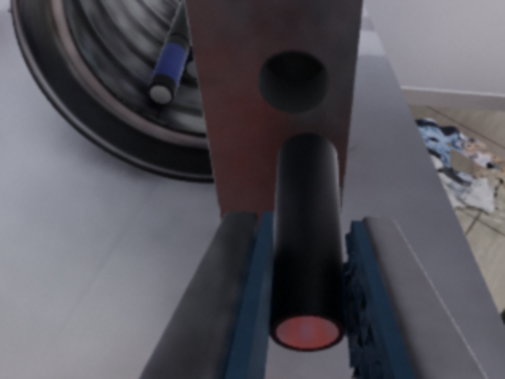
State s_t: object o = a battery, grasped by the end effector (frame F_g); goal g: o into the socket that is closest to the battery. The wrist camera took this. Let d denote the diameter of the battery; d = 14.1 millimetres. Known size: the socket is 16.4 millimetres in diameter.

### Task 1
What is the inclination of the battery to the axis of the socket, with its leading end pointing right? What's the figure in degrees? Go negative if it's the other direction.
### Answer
-1
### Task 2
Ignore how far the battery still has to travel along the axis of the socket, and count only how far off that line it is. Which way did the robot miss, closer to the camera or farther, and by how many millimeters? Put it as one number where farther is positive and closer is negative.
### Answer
+13.8 mm
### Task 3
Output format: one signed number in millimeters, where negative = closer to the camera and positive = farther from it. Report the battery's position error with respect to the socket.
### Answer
13.8
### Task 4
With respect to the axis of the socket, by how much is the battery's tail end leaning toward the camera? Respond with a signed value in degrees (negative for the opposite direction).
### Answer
2
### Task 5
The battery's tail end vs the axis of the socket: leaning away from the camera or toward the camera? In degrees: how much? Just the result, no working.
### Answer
toward, 2 degrees
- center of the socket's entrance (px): [293, 83]
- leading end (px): [307, 152]
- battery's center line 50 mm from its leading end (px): [307, 331]
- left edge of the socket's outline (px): [257, 81]
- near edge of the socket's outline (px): [294, 50]
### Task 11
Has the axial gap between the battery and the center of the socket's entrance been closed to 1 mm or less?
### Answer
no
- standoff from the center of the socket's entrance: 7.4 mm
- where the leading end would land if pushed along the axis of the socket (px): [308, 132]
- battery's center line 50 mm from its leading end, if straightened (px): [303, 335]
